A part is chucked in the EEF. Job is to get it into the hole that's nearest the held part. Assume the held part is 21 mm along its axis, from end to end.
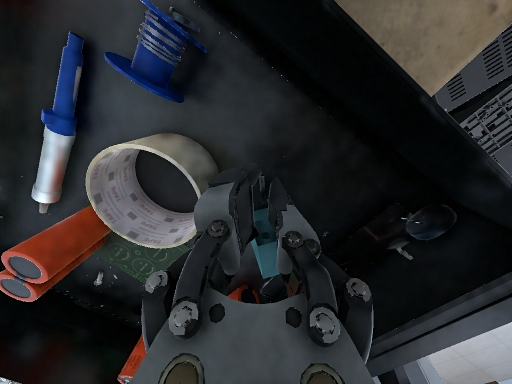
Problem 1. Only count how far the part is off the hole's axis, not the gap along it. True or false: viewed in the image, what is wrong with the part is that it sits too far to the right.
True
